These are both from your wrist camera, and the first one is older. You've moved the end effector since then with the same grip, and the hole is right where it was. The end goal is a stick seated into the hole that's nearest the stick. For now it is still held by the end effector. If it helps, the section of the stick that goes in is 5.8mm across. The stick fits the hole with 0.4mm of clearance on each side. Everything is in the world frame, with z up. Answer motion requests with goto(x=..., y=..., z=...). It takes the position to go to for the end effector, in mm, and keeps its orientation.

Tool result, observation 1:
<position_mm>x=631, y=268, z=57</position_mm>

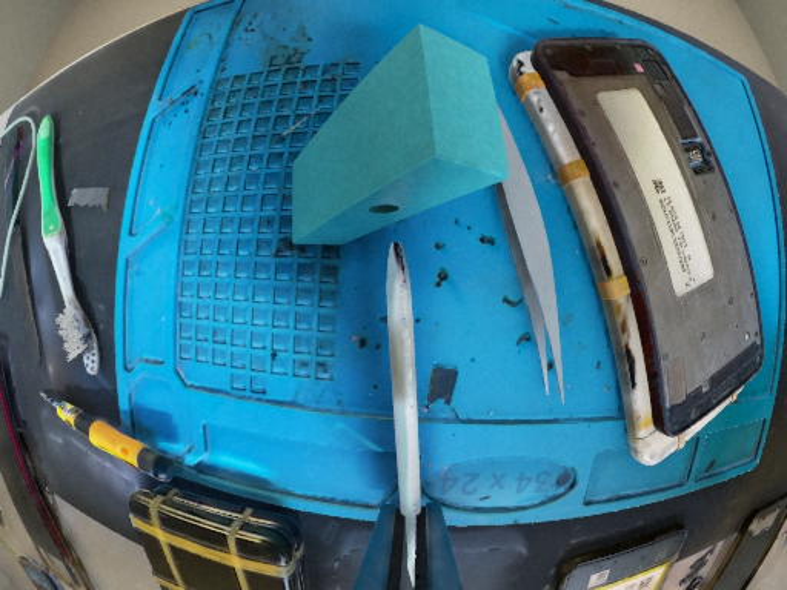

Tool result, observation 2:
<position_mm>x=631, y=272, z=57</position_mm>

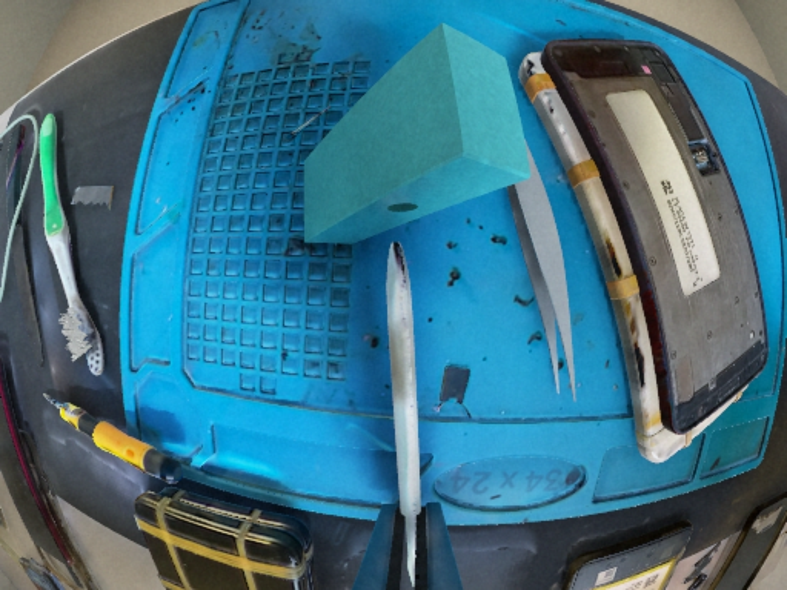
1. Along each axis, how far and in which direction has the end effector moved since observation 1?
x=0, y=4, z=0
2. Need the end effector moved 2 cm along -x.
goto(x=611, y=272, z=57)
